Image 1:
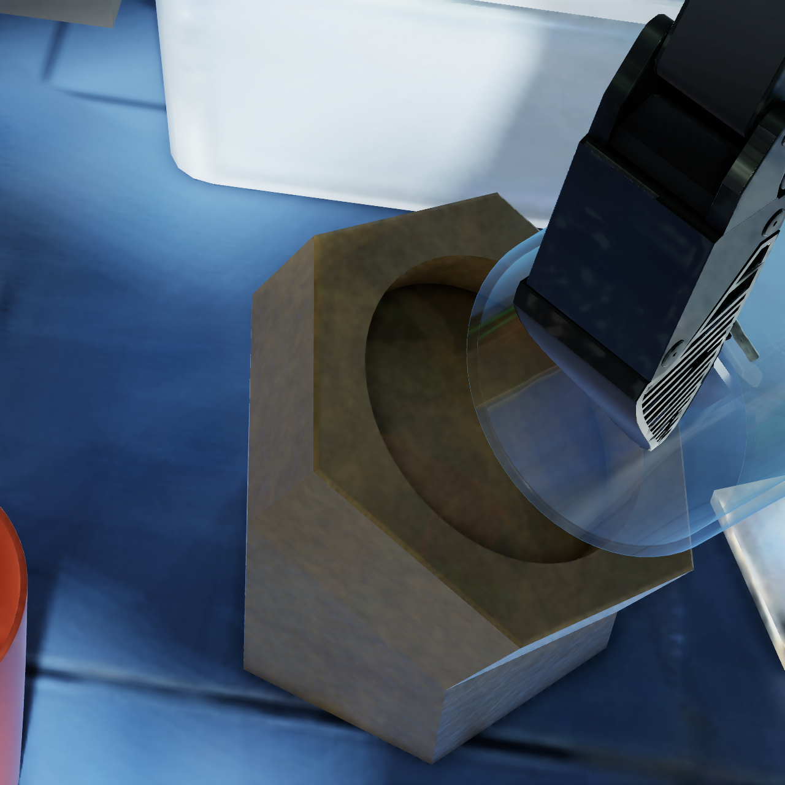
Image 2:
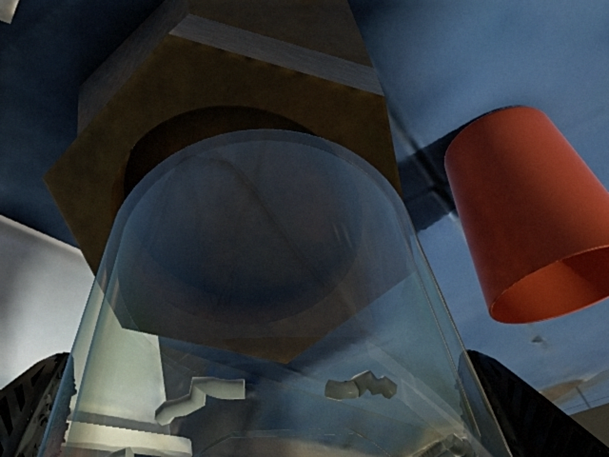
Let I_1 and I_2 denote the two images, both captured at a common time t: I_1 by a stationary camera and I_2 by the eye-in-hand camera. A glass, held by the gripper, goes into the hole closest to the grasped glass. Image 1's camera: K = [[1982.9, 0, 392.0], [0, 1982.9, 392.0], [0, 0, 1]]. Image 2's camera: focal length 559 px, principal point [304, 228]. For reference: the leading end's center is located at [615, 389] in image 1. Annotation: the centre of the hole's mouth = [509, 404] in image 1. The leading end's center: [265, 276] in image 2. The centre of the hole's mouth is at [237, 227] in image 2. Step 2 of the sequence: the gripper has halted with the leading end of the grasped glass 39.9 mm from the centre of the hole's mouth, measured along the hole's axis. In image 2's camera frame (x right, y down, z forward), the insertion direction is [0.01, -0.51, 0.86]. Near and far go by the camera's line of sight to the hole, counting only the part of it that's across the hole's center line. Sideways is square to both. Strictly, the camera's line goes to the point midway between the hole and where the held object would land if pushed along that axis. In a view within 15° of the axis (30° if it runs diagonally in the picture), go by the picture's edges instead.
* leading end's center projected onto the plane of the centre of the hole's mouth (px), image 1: [508, 463]
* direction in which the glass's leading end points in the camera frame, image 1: [-0.48, 0.34, 0.81]
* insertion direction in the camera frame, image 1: [-0.53, 0.42, 0.74]
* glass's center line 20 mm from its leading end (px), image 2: [269, 329]
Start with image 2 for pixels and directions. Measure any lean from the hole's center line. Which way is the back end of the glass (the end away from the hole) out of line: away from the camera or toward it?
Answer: Toward it
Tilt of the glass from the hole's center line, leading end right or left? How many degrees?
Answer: 5.5° left
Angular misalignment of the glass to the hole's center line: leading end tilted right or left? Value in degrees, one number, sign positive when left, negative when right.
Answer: 5.5
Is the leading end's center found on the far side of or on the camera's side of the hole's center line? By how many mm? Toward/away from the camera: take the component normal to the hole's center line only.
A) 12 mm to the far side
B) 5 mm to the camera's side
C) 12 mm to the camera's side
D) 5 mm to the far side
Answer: C
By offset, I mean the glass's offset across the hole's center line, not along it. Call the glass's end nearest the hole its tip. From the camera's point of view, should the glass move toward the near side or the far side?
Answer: Toward the far side.
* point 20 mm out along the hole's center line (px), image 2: [229, 263]
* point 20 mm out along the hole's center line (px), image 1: [560, 367]
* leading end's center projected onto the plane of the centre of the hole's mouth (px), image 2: [274, 199]
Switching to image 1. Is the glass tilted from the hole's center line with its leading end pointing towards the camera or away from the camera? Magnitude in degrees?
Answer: 5.8° away
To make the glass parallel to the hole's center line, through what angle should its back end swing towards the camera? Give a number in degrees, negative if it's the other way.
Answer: -5.8
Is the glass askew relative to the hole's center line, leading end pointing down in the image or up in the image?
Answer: up
